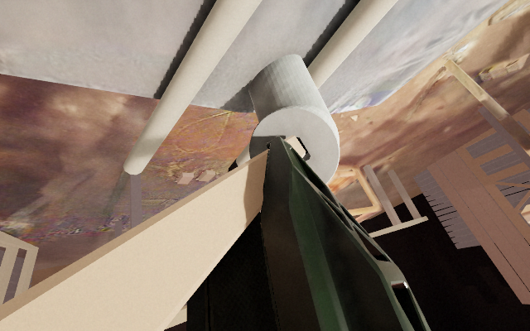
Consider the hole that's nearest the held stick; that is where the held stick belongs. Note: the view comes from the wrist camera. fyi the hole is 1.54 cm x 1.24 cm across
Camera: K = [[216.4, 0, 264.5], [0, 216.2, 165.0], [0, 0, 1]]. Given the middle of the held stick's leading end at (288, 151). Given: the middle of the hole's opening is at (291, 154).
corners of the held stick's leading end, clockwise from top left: (270, 150), (293, 133), (307, 153), (283, 168)
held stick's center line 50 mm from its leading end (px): (243, 189)
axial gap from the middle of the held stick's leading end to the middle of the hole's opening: 2 mm
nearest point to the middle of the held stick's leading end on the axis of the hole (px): (290, 155)
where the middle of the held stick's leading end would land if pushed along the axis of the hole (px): (289, 150)

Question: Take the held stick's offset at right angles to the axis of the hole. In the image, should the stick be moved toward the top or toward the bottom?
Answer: Bottom

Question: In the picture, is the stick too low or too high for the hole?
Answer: It's too high in the picture.

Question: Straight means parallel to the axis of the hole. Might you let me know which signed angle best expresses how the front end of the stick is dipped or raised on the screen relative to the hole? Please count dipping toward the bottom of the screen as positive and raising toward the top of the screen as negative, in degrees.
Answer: +2°

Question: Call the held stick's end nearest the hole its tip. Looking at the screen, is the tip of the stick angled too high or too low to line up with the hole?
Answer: Too low

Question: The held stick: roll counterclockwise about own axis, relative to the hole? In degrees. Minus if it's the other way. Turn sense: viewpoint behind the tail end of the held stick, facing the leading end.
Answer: +4

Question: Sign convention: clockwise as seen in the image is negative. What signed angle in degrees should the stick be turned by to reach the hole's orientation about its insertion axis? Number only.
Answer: -4

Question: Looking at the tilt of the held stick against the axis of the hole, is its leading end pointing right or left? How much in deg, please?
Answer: right, 2°

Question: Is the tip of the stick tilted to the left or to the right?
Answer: The tip is tilted to the right.
